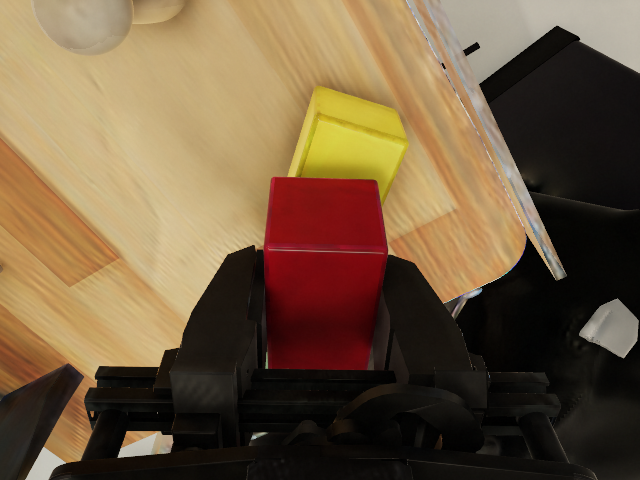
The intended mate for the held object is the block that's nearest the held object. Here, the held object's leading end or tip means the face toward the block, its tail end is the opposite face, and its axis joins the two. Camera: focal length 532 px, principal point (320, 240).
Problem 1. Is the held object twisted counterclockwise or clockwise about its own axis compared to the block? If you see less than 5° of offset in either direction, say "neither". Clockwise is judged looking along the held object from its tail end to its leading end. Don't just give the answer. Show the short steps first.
Across its leading end, its midline runs from (272, 254) to (366, 257)
Matched to the block, that would run from (273, 245) to (364, 265)
So it's rolled about 15° counterclockwise
Answer: Counterclockwise

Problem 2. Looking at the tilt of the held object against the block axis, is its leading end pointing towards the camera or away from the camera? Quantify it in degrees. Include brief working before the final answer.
Leading end at (319, 255)
20 mm back along its center line: (320, 304)
If it were straight, that would be at (320, 295)
The difference has a component of 8.8 px away from the camera
At about 2.77 px/mm, that's 8.8 / 2.77 = 3.2 mm
Its tail end leans asin(3.2 / 20) = 9° that way, so its leading end points towards the camera
Answer: Towards, 9°

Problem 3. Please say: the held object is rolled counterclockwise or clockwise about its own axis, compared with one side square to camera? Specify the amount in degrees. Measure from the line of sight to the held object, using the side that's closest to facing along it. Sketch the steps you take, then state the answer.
Across its leading end, its midline runs from (272, 254) to (366, 257)
Square to the camera, that would run from (272, 256) to (367, 255)
So it's rolled about 3° clockwise
Answer: Clockwise, 3°

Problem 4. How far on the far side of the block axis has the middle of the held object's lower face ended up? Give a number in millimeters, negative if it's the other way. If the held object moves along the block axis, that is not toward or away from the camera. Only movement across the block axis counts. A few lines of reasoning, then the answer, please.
Leading end at (319, 255), block at (331, 216)
Gap along the axis ≈ 7.2 mm
Pushed straight on, it lands at (319, 243)
Its miss has a component of 26.6 px away from the camera
Scale that way ≈ 2.67 px/mm
Offset = 26.6 / 2.67 = 10.0 mm
Answer: 10.0
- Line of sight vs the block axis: 30°
